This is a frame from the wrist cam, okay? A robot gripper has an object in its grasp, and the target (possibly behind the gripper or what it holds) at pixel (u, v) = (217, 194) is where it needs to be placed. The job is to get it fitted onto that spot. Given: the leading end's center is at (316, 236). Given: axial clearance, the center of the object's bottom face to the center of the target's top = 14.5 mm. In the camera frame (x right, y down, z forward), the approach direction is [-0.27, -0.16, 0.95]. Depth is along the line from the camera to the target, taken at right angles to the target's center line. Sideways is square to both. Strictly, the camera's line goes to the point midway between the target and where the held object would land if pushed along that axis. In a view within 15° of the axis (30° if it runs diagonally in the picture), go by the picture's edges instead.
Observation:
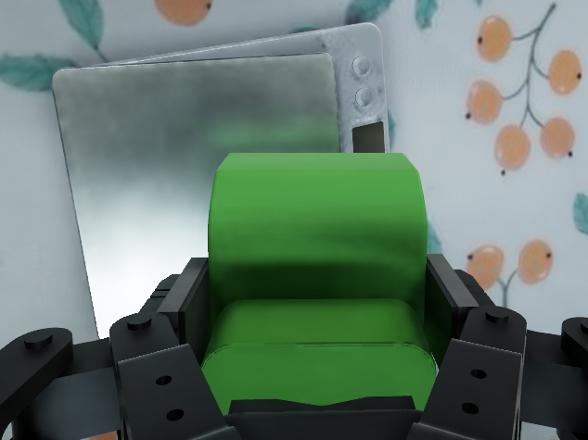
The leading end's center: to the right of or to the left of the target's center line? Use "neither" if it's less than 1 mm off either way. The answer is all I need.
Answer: right

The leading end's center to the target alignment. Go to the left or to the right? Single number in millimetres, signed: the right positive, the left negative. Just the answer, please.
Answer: -25.2

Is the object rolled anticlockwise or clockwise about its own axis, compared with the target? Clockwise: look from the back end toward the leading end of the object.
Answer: clockwise

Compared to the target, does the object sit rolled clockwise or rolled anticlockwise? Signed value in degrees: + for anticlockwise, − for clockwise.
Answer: -5

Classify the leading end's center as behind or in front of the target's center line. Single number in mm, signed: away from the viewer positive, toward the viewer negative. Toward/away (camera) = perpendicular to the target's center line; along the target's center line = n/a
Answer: 26.6

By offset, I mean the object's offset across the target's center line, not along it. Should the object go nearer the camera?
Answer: Yes

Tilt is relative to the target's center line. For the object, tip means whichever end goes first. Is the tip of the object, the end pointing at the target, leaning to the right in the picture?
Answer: Yes

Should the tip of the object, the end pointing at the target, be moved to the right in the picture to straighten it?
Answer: No

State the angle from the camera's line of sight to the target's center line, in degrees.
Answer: 17

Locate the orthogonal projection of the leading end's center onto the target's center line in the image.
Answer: (220, 206)

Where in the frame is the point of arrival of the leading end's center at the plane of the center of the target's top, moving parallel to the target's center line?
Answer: (307, 223)
